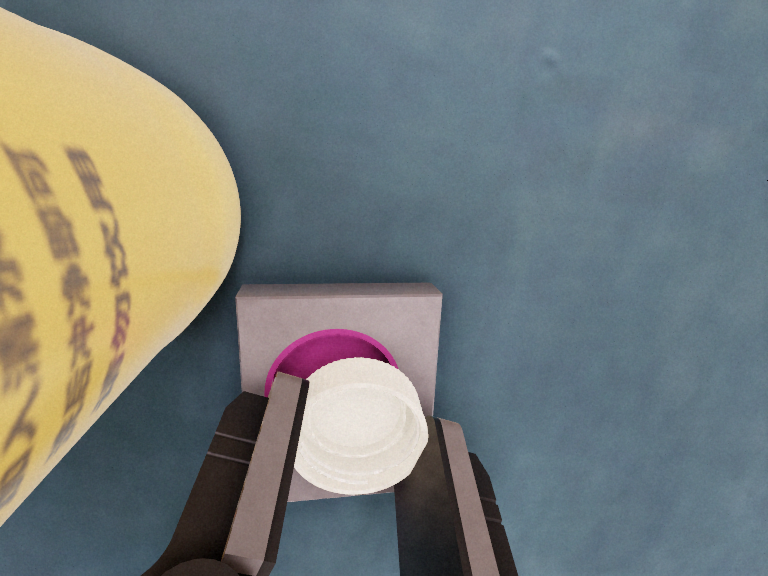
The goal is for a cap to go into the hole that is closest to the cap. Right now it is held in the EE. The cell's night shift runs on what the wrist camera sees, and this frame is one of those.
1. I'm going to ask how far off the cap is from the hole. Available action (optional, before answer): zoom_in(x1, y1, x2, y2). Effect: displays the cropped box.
zoom_in(190, 200, 500, 510)
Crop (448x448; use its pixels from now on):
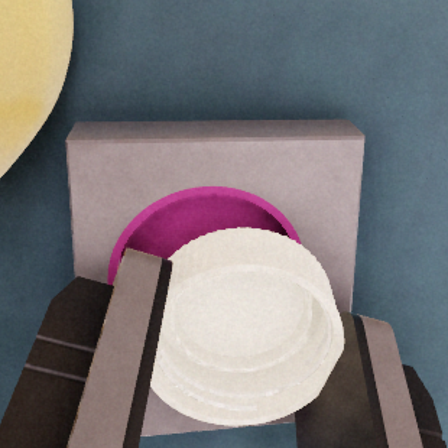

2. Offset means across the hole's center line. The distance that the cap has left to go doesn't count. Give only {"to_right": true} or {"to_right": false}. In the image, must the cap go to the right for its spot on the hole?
{"to_right": false}
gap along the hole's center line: 7.3 mm

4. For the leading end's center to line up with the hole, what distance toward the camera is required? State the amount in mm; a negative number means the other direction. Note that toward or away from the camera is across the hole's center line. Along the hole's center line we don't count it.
1.0

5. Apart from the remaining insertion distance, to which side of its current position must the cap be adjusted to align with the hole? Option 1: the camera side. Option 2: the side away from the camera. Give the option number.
1
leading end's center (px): [241, 301]
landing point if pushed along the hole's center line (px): [236, 278]
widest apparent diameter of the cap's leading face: 181 px
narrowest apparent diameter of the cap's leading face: 146 px
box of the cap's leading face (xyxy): [150, 224, 330, 370]

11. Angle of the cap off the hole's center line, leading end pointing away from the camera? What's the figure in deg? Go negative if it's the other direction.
-5.8

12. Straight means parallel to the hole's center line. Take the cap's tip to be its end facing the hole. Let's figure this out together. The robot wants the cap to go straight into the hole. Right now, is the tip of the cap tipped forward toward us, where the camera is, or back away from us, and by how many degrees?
Forward toward us, 5.8 degrees.
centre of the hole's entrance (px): [209, 277]
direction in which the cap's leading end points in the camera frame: [-0.08, -0.39, 0.92]
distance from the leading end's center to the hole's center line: 4.8 mm
